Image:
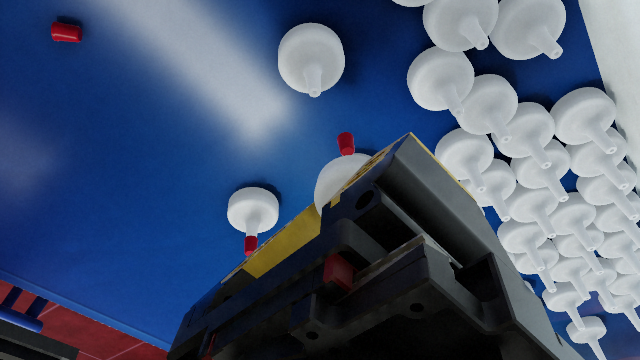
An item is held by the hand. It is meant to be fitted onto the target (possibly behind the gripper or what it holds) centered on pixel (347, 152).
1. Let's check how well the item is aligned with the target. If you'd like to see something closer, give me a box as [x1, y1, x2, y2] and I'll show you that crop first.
[290, 140, 410, 260]
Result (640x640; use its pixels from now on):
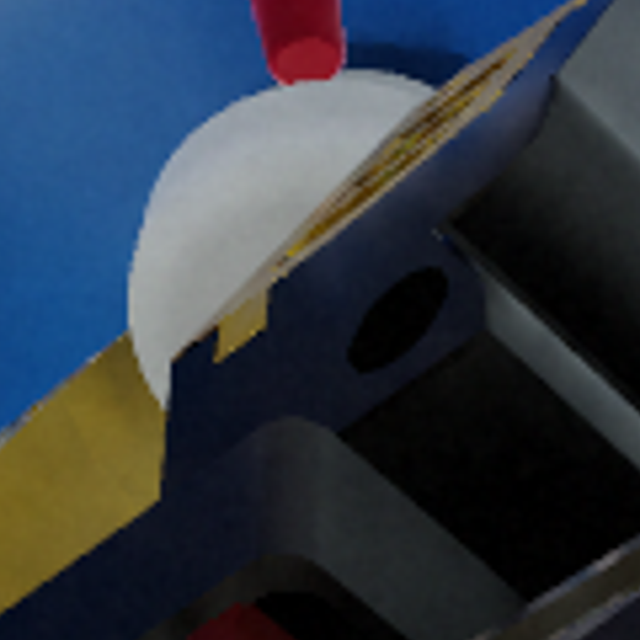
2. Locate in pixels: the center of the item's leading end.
(343, 254)
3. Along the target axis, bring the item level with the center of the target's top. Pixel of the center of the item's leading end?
(306, 48)
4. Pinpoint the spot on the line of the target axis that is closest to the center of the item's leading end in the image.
(344, 271)
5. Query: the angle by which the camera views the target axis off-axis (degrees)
39°
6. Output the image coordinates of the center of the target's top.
(307, 64)
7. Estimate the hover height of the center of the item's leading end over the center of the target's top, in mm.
27 mm
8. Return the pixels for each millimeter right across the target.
11.3
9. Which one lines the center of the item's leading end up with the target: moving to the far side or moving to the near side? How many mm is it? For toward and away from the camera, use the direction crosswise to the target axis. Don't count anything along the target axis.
far side, 2 mm
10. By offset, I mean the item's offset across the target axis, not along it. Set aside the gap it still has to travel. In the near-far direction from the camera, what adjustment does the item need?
Move it farther from the camera.
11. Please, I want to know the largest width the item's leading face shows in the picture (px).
403 px
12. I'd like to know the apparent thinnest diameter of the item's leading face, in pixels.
335 px
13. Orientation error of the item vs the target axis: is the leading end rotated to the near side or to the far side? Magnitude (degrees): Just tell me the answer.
far side, 12°
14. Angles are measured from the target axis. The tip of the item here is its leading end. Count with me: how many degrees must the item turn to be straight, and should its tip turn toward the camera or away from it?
12 degrees, toward the camera.
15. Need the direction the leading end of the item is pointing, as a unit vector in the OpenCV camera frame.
[0.14, -0.53, 0.84]
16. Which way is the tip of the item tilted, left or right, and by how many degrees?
Right, 10 degrees
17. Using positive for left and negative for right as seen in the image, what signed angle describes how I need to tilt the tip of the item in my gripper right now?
10°
